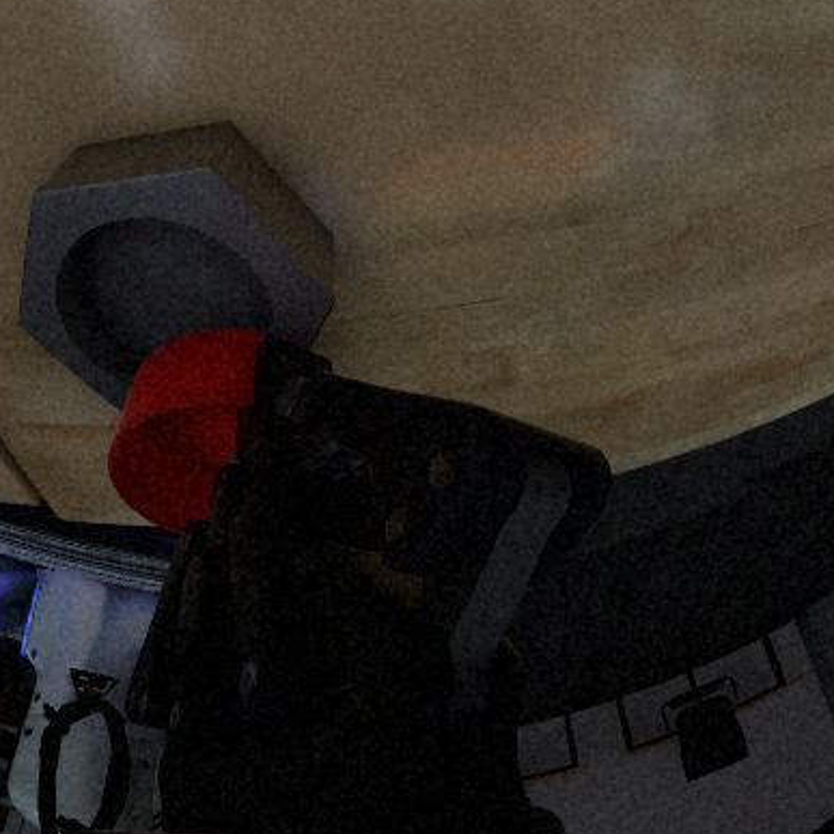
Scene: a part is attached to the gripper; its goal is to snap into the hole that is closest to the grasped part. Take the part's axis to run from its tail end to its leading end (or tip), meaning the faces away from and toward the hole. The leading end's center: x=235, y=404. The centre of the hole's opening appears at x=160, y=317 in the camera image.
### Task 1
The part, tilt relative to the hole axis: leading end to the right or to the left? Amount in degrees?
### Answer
4° left

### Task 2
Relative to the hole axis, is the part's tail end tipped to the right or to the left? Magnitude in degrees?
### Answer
4° right

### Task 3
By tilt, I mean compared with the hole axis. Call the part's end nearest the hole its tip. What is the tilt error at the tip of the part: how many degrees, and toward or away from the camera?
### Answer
2° away from the camera

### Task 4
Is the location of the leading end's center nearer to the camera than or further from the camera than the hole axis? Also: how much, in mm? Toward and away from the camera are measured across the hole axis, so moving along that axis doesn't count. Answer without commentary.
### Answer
25.6 mm further

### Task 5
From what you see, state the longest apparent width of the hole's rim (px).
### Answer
227

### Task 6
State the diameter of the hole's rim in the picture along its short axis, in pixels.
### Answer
169

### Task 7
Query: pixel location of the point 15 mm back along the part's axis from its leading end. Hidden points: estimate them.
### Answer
x=233, y=436

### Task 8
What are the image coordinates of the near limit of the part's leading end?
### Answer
x=260, y=328

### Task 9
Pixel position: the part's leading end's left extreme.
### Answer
x=135, y=381

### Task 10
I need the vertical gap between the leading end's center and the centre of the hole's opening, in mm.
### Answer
4.2

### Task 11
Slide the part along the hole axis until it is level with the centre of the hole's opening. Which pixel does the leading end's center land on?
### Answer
x=237, y=395
